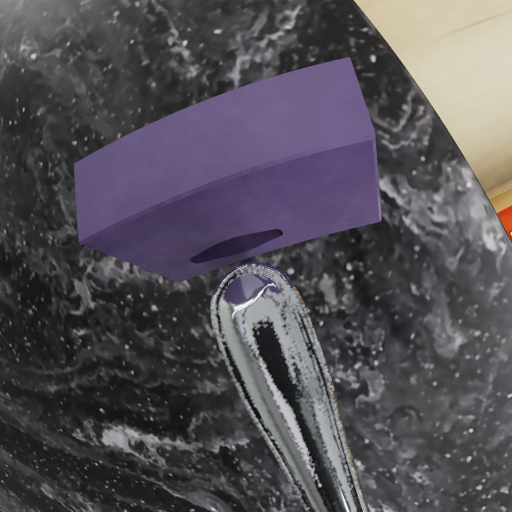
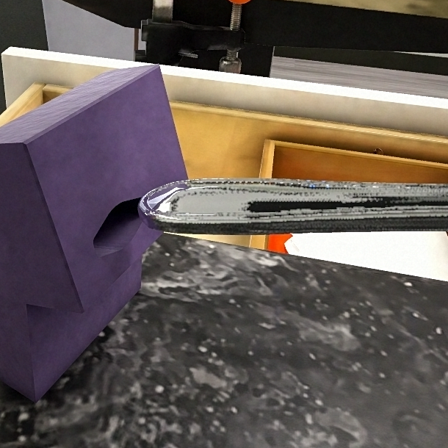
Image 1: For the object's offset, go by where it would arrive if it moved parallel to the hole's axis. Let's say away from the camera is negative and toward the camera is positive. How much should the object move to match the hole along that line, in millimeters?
-5.6 mm
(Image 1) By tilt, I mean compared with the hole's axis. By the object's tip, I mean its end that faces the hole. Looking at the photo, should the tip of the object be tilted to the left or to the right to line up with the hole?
To the right.
